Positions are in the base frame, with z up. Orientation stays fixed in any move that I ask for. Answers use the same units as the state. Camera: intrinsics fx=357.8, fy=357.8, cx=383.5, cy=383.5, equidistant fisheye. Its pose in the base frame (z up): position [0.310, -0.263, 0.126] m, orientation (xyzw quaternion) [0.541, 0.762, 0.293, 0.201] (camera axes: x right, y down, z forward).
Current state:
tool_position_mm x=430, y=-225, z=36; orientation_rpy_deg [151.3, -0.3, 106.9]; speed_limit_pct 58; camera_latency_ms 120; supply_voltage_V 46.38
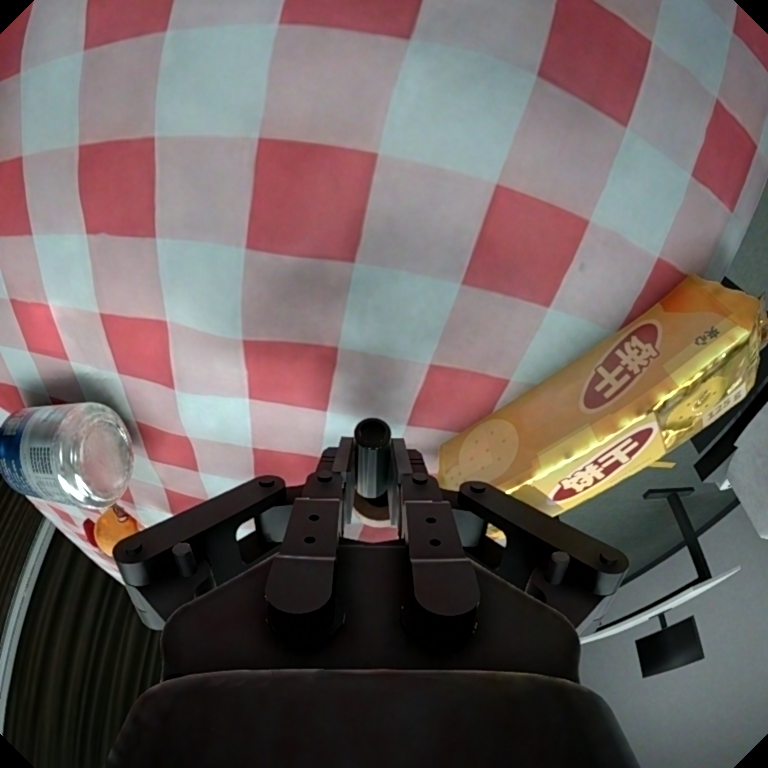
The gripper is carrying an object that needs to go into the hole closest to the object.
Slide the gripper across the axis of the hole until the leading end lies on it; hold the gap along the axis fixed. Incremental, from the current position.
x=-2, y=4, z=-1
